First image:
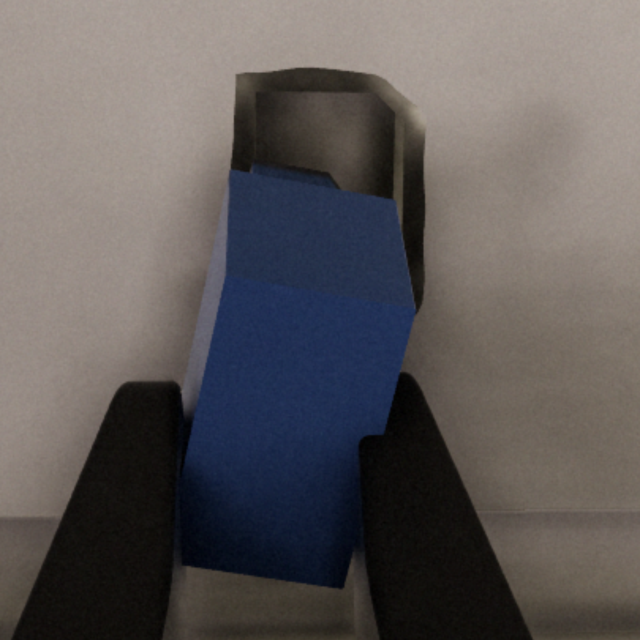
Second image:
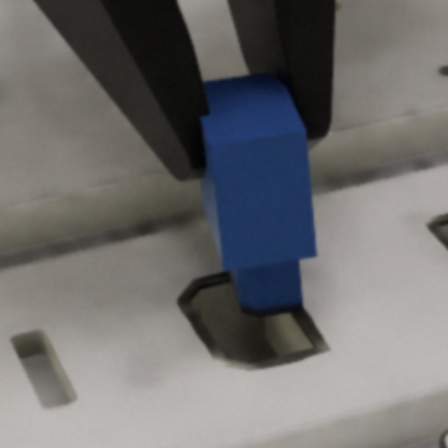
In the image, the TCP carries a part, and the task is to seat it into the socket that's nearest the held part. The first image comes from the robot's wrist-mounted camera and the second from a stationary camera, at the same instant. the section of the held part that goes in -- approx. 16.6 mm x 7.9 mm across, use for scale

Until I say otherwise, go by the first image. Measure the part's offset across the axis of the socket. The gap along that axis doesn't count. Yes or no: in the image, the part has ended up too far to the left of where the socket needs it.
Yes

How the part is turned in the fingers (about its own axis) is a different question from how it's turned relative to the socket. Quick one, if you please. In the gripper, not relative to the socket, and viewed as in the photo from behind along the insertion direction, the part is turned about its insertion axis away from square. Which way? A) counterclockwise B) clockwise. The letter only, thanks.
B

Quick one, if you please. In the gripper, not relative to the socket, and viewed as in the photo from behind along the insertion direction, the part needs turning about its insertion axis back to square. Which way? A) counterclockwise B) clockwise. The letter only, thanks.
A

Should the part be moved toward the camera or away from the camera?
toward the camera

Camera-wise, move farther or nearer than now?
Nearer

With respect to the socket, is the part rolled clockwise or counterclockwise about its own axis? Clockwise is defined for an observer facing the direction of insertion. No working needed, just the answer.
clockwise

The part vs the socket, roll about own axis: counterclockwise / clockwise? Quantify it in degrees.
11 deg clockwise

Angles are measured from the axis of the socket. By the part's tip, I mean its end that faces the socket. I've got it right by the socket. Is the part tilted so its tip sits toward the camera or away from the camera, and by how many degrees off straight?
Tip toward the camera, 7°

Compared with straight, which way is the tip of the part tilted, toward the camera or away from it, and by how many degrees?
Toward the camera, 7°
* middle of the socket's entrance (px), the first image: (329, 215)
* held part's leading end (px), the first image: (282, 265)
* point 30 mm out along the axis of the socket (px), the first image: (344, 354)
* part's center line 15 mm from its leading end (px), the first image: (284, 356)
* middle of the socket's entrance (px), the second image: (248, 317)
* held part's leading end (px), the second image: (263, 286)
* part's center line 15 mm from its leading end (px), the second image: (253, 185)
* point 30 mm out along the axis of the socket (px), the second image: (236, 118)
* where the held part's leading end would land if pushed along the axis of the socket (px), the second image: (264, 297)
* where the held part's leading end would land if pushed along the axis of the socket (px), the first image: (281, 258)
